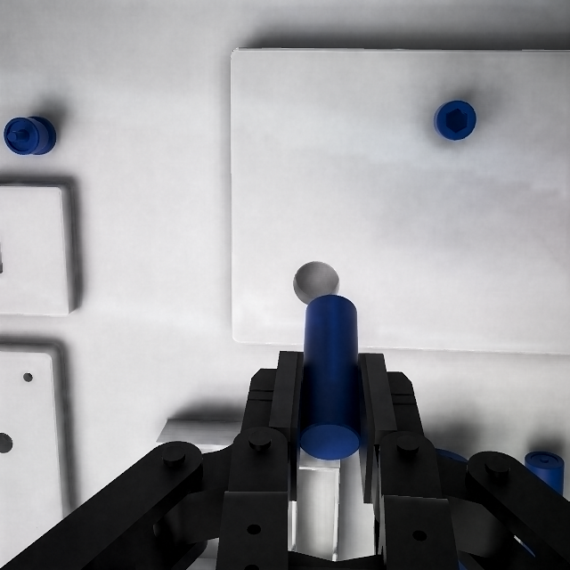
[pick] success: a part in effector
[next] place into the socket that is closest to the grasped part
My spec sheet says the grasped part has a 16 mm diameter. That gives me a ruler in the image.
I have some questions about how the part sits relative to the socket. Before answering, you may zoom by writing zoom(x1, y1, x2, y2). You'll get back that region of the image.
zoom(200, 200, 440, 440)
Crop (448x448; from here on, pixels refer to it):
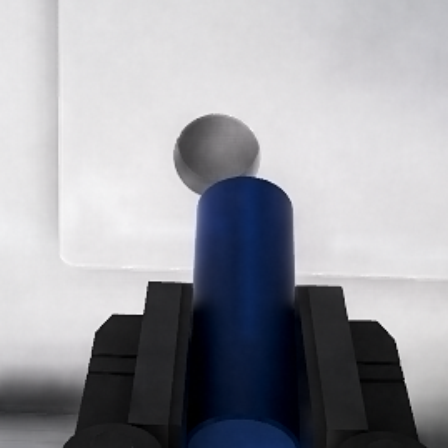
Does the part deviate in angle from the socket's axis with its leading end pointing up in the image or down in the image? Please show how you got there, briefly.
Leading end at (244, 210)
30 mm back along its center line: (243, 347)
If it were straight, that would be at (243, 266)
The difference has a component of 88.8 px down in the image
At about 6.47 px/mm, that's 88.8 / 6.47 = 13.7 mm
Its tail end leans asin(13.7 / 30) = 27° that way, so its leading end points up in the image
=> up
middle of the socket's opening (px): (217, 156)
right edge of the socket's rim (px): (260, 157)
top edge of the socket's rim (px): (217, 113)
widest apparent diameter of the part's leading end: 96 px
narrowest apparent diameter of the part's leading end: 70 px
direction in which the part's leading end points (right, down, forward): [0.06, -0.65, 0.76]
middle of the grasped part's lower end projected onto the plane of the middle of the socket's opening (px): (245, 159)
